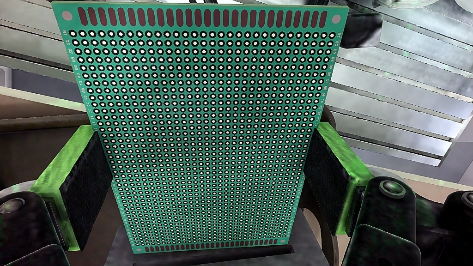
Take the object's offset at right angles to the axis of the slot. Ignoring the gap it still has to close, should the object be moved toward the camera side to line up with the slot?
Yes

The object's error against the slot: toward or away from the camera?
Away

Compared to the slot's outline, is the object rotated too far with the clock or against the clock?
with

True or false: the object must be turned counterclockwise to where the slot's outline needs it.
True

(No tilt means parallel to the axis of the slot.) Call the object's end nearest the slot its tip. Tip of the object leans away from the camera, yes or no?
Yes

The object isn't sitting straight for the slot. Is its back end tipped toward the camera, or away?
Toward

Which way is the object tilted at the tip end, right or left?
Left

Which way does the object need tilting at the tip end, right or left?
Right
